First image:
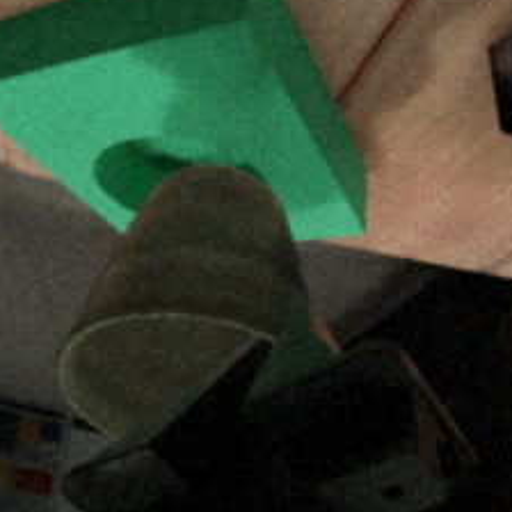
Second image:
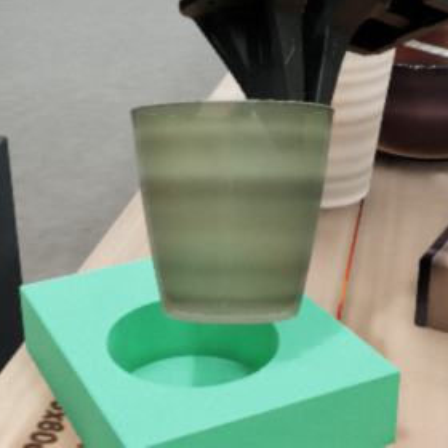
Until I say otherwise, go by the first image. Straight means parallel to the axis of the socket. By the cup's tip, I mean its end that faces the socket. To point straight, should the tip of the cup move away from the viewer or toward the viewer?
toward
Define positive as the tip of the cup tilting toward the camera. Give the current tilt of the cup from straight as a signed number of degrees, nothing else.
-23
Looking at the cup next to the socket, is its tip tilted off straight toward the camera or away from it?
Its tip is tilted off away from the camera.
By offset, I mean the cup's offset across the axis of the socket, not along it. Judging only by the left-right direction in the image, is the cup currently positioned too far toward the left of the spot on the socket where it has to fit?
No
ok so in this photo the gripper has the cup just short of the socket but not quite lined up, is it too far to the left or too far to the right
too far to the right
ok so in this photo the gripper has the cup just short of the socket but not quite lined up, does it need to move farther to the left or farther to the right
farther to the left
